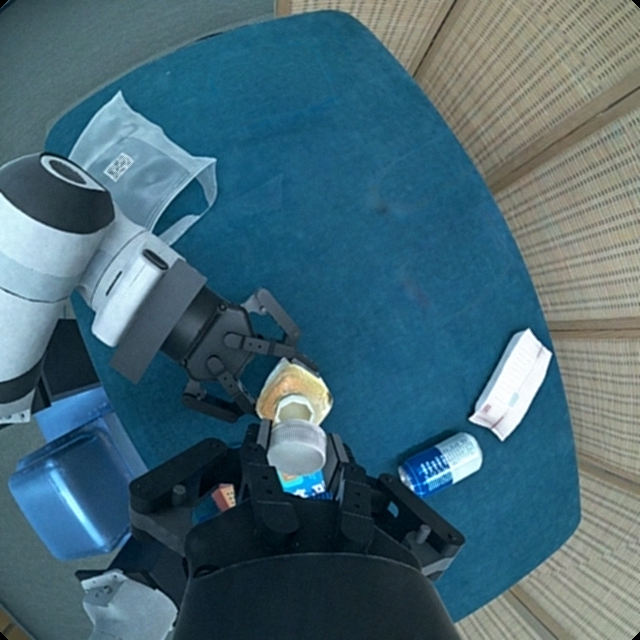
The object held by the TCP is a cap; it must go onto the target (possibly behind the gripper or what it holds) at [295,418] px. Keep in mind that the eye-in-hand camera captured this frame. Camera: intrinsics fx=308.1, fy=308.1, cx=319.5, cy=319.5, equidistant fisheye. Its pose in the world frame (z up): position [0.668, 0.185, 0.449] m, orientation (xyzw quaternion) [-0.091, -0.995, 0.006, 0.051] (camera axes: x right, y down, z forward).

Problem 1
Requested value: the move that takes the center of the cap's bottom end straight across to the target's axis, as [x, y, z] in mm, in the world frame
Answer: [0.0, -0.3, 0.0]
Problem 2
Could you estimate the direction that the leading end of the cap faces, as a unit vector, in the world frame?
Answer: [-0.18, -0.44, -0.88]
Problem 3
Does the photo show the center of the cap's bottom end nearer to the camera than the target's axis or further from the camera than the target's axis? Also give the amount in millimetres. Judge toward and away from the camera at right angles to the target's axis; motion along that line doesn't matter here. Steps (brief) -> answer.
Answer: Leading end at (297, 438), target at (295, 418)
Gap along the axis ≈ 43.2 mm
Pushed straight on, it lands at (295, 419)
Its miss has a component of 0.3 px further from the camera
Scale that way ≈ 1.23 px/mm
Offset = 0.3 / 1.23 = 0.2 mm
Answer: further, 0.2 mm
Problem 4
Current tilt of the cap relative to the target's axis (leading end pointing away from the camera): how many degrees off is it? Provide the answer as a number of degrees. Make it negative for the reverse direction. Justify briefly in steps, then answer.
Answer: Leading end at (297, 438)
10 mm back along its center line: (296, 451)
If it were straight, that would be at (297, 444)
The difference has a component of 6.9 px further from the camera
At about 1.49 px/mm, that's 6.9 / 1.49 = 4.6 mm
Its back end leans asin(4.6 / 10) = 27° that way, so its leading end points nearer to the camera
Answer: -27
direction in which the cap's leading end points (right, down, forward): [0.01, -0.45, 0.89]
